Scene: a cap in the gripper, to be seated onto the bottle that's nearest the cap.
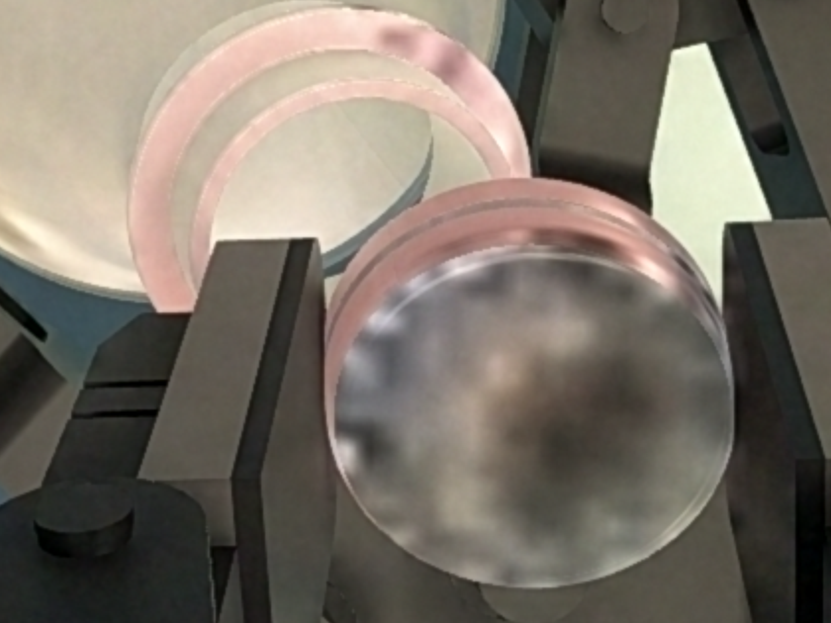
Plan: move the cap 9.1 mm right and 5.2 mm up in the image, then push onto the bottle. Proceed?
Not yet. That move goes the wrong way. Tilt the cap's back end 15 degrees right and 5 degrees up in the image, pivoting on its leading end. Move the cap 9.1 mm left and 5.2 mm up in the image. Then slide it straight on.
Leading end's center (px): [523, 359]
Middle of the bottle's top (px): [359, 240]
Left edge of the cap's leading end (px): [320, 353]
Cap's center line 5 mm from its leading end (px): [524, 396]
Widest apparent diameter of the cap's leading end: 406 px
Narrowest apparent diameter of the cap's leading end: 353 px
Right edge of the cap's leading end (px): [726, 365]
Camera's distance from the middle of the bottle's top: 16.9 cm
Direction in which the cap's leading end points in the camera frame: [0.02, -0.40, 0.92]
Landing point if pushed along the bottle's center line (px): [478, 293]
